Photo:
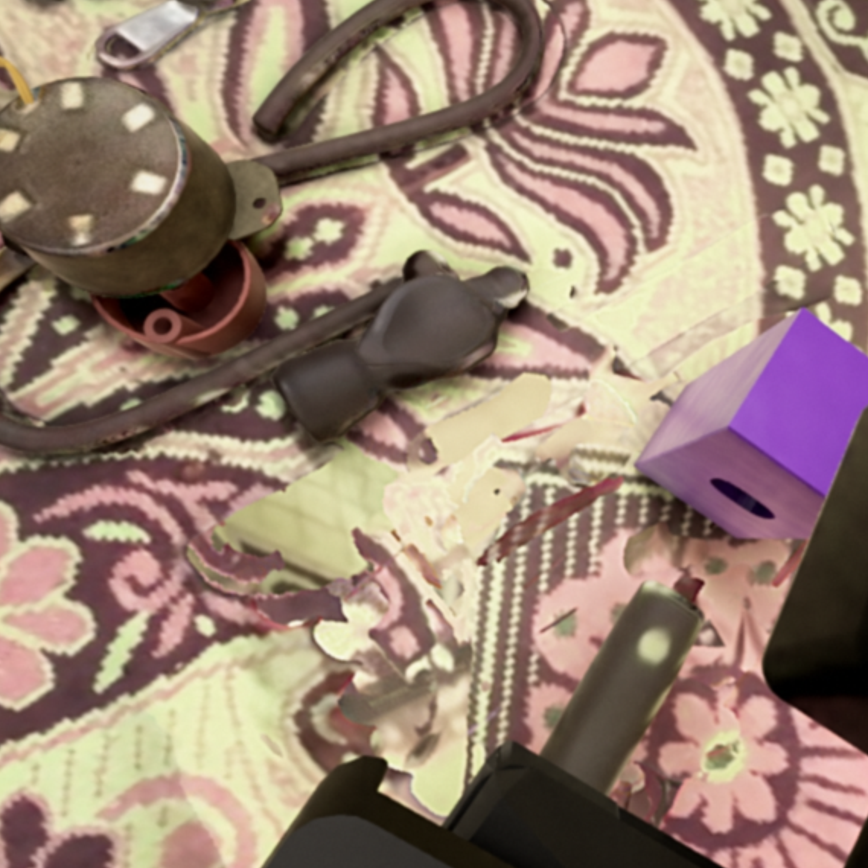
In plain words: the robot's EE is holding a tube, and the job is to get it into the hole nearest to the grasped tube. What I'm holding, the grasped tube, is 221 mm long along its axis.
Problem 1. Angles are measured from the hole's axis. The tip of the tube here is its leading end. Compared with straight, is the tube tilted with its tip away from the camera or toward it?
It's tilted with its tip away from the camera.

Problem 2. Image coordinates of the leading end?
(676, 596)

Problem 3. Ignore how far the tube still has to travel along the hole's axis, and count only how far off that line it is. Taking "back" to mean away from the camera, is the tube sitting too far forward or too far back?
too far forward

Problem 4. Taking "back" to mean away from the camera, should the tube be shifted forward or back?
back

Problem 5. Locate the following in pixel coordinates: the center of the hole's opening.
(742, 499)

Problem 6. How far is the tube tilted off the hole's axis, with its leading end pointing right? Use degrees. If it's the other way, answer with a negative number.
-1

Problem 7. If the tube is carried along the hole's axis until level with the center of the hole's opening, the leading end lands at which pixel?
(741, 488)

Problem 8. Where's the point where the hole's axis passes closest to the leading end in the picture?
(679, 602)

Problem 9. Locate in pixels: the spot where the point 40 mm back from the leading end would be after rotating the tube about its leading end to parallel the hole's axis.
(589, 738)

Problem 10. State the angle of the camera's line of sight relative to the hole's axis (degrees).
76 degrees

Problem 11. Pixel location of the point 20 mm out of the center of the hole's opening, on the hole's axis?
(705, 559)

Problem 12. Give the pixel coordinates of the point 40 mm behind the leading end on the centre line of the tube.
(592, 741)

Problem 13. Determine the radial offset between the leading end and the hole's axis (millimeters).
9.5 mm
